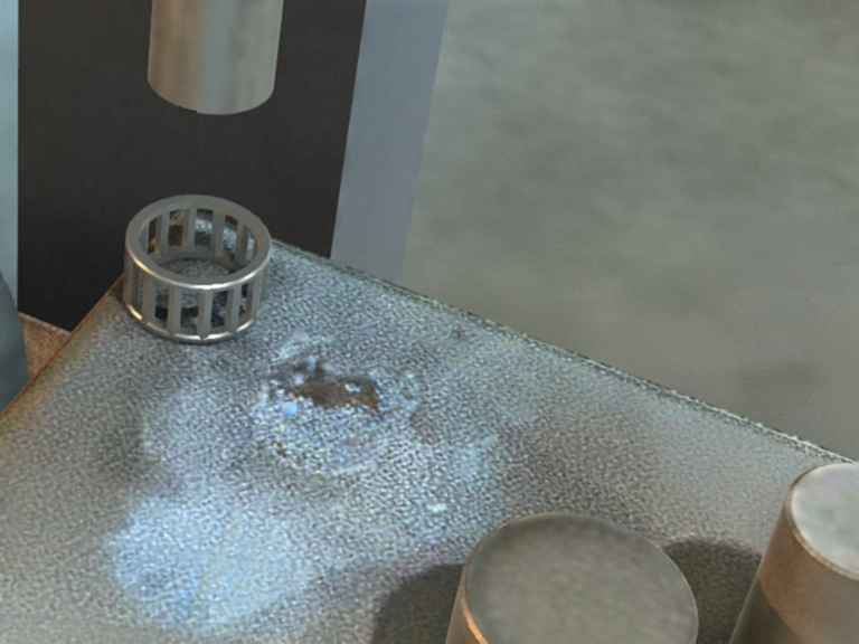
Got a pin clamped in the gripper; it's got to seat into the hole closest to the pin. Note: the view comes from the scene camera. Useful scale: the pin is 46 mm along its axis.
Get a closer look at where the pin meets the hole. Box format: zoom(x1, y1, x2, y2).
zoom(0, 0, 430, 430)
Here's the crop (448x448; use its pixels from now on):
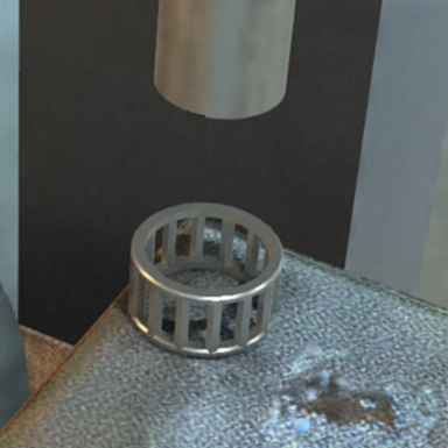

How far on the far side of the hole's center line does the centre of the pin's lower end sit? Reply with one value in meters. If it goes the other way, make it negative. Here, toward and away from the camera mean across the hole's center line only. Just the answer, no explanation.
-0.0022

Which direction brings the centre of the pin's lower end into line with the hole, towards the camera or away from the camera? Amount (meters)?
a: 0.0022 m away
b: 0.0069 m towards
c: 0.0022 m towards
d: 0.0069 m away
a

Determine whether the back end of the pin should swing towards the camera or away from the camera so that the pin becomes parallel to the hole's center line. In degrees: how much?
4° towards

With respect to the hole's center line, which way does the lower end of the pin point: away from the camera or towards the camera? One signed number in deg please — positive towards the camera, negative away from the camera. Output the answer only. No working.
4

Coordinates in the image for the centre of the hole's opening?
(208, 248)

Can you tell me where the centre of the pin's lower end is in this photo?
(219, 86)

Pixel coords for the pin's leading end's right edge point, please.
(285, 93)

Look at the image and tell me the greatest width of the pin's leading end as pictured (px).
131

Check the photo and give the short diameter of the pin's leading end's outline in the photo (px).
67

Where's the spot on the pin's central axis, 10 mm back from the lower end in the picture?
(225, 28)

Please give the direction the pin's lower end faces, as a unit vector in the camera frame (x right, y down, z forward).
[-0.14, 0.79, 0.60]

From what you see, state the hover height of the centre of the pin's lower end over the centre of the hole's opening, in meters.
0.0338

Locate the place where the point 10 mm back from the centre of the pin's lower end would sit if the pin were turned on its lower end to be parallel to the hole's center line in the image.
(224, 31)

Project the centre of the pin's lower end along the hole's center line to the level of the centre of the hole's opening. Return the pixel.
(205, 257)

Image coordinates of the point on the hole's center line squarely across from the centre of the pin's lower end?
(222, 78)

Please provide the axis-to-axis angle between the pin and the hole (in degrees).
4
